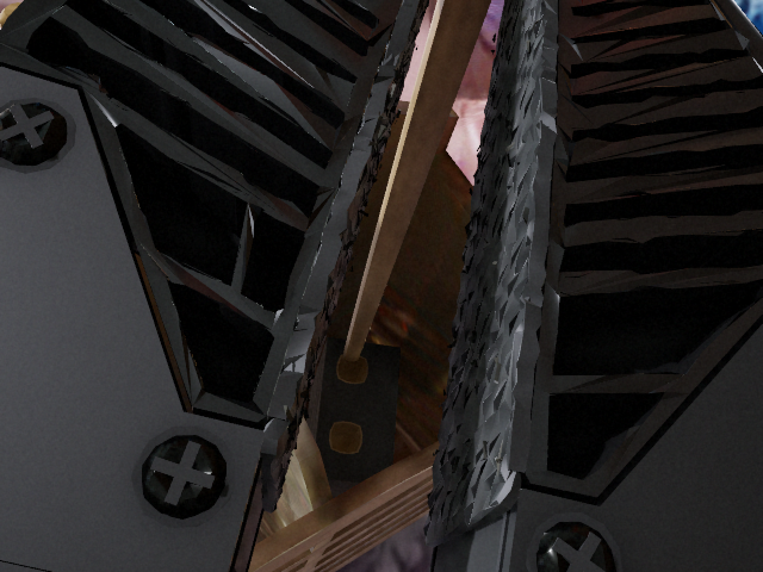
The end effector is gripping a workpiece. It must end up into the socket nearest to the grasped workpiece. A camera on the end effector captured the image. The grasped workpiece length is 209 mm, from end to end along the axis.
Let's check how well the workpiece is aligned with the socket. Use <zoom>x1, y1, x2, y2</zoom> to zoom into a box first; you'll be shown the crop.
<zoom>290, 290, 410, 410</zoom>
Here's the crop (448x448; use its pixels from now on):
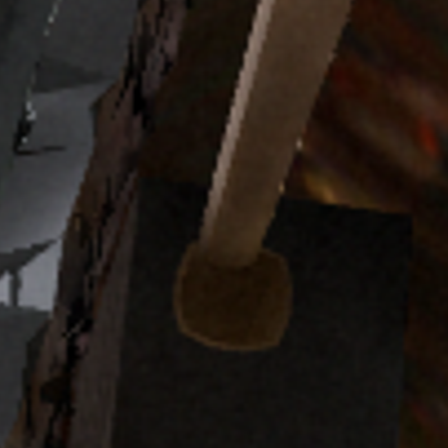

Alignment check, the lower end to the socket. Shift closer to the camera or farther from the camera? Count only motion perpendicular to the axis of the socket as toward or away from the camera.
Closer
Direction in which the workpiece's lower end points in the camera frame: [-0.11, 0.32, 0.94]
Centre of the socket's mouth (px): [233, 294]

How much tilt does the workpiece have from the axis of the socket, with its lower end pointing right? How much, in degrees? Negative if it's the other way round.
1
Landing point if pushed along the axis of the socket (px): [223, 256]

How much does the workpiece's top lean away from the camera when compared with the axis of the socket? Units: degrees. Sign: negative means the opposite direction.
-10
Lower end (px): [229, 240]
